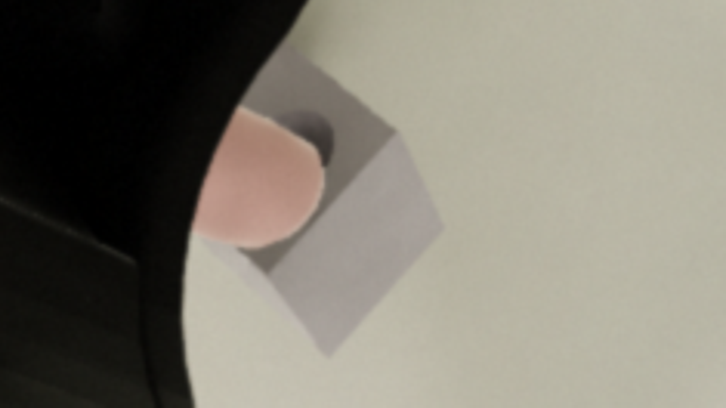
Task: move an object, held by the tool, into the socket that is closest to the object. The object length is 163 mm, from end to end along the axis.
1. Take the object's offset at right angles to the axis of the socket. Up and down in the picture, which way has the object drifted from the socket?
Down

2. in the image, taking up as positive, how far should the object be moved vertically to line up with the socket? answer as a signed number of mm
+19.2 mm

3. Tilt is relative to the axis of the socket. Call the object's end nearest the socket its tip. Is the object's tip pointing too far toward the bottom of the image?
No

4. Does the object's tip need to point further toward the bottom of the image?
Yes

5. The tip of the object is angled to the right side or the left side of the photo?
It is angled to the right side.

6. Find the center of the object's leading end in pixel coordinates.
x=297, y=204

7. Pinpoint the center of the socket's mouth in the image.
x=280, y=160

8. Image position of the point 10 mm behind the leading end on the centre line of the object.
x=250, y=183

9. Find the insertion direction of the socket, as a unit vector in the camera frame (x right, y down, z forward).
[0.26, 0.48, 0.84]

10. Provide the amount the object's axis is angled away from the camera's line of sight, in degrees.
35°

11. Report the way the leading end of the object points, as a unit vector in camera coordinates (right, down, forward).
[0.57, 0.36, 0.74]

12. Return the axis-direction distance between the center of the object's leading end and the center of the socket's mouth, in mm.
35.4 mm

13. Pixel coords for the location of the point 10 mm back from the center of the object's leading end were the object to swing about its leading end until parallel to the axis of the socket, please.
x=278, y=174

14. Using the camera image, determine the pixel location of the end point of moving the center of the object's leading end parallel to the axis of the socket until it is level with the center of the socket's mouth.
x=356, y=293
